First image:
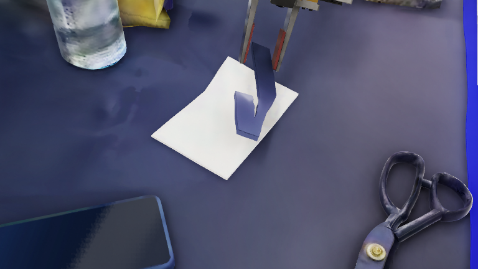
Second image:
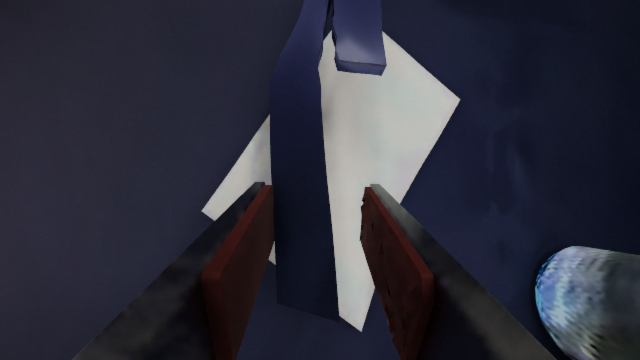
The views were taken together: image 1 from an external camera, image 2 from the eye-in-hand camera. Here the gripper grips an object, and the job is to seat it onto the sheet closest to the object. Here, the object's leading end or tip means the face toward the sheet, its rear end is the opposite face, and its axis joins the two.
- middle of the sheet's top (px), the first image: (228, 110)
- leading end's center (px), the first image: (256, 90)
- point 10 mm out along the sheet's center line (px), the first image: (228, 103)
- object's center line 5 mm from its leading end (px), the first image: (257, 86)
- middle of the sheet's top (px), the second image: (354, 153)
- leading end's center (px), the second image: (321, 111)
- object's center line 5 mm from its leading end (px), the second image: (321, 106)
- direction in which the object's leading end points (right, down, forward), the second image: [0.00, 0.11, 0.99]
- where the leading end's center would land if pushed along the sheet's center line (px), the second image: (306, 138)
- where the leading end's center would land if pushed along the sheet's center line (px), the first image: (254, 115)
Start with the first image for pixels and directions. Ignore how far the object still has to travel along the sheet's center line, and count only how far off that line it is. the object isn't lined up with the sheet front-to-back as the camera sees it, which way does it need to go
back, away from the camera
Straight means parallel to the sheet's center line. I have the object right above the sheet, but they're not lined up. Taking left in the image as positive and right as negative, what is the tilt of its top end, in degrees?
-13°
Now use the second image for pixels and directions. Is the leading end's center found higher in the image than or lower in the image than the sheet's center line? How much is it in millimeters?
higher, 7 mm
